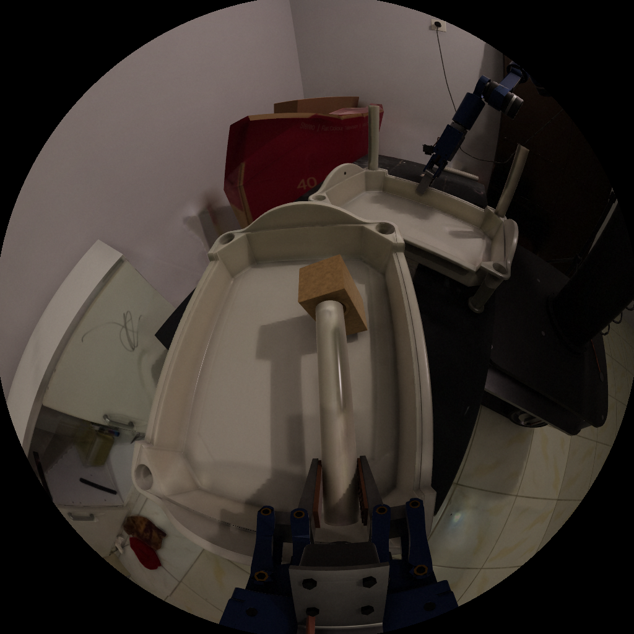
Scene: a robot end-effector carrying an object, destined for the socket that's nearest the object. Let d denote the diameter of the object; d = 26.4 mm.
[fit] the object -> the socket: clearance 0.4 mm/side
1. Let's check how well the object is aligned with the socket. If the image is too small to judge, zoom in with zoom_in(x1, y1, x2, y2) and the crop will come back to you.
zoom_in(250, 250, 400, 400)
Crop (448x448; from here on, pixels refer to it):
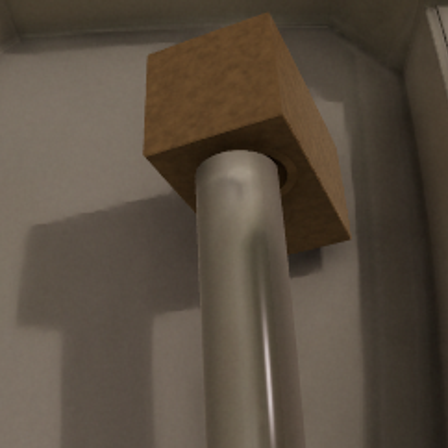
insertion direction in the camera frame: [-0.02, -0.83, 0.55]
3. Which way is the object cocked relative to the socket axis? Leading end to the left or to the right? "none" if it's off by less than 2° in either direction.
none
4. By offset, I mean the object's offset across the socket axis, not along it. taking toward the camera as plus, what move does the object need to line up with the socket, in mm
-6.0 mm
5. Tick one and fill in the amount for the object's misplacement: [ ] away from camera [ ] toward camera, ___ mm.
Toward camera, 6.0 mm
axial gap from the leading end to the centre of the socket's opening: 2.2 mm
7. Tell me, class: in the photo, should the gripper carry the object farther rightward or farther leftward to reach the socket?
It should carry it farther rightward.
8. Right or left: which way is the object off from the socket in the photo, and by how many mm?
Left, 3.2 mm
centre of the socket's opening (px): (246, 178)
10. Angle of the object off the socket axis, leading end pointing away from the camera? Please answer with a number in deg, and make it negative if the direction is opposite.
-2
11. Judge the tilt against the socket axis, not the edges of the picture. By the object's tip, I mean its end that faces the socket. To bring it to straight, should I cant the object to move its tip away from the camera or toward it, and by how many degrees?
Tip away from the camera, 2°
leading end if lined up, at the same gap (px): (247, 183)
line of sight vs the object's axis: 56°
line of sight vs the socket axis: 55°
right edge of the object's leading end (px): (277, 170)
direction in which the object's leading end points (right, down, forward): [-0.04, -0.85, 0.53]
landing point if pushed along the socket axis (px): (236, 168)
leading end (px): (236, 173)
